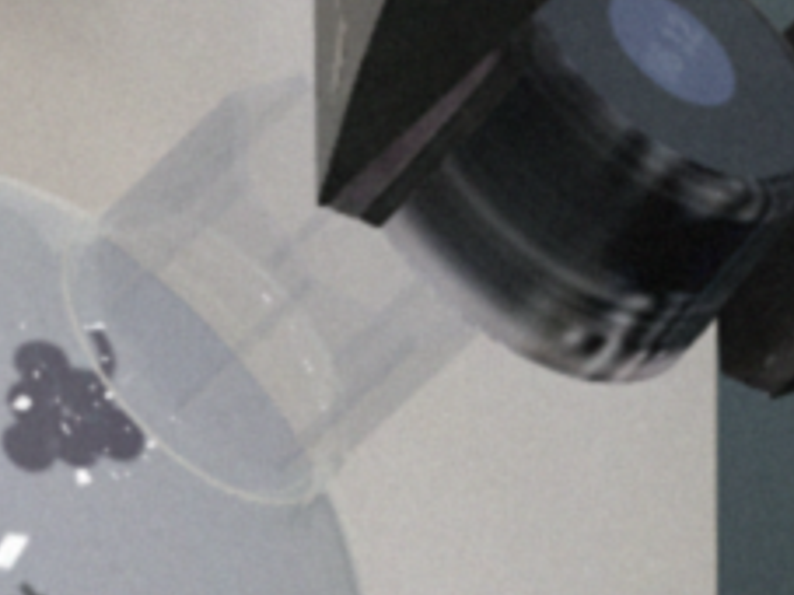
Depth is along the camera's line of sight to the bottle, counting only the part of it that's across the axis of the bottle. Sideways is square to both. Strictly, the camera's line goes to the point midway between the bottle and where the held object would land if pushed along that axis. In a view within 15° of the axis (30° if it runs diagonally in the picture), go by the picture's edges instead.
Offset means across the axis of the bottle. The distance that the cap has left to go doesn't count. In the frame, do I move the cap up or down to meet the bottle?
up
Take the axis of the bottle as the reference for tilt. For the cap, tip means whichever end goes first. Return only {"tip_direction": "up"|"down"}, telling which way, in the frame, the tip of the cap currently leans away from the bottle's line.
{"tip_direction": "down"}
